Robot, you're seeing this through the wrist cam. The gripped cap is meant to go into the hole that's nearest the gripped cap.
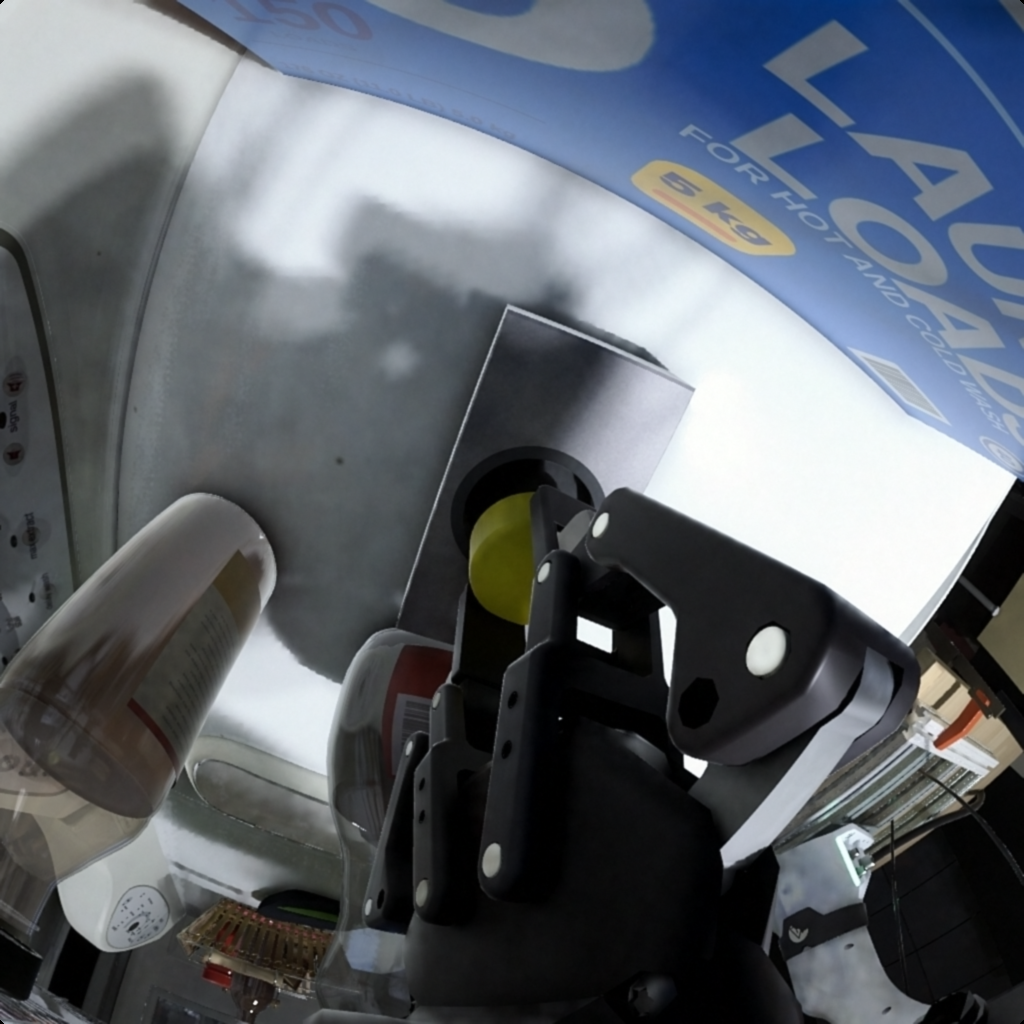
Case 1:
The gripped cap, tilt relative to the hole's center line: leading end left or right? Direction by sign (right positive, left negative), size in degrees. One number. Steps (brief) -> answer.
Leading end at (531, 546)
10 mm back along its center line: (533, 564)
If it were straight, that would be at (532, 563)
The difference has a component of 0.6 px right
At about 3.26 px/mm, that's 0.6 / 3.26 = 0.2 mm
Its tail end leans asin(0.2 / 10) = 1° that way, so its leading end points left
Answer: -1

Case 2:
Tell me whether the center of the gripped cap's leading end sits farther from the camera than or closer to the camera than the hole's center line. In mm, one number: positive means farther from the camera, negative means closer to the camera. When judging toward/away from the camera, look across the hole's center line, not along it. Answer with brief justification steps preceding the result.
Leading end at (531, 546), hole at (529, 521)
Gap along the axis ≈ 5.4 mm
Pushed straight in, it lands at (530, 538)
Its miss has a component of 17.2 px farther from the camera
Scale that way ≈ 2.64 px/mm
Offset = 17.2 / 2.64 = 6.5 mm
Answer: 6.5

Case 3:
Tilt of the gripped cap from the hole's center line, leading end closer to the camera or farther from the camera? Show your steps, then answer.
Leading end at (531, 546)
10 mm back along its center line: (533, 564)
If it were straight, that would be at (532, 563)
The difference has a component of 1.0 px farther from the camera
At about 2.72 px/mm, that's 1.0 / 2.72 = 0.4 mm
Its tail end leans asin(0.4 / 10) = 2° that way, so its leading end points closer to the camera
Answer: Closer
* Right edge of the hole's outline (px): (595, 515)
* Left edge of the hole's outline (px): (463, 526)
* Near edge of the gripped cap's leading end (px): (526, 492)
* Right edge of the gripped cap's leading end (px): (592, 540)
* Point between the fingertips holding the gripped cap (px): (527, 554)
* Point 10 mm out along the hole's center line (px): (531, 536)
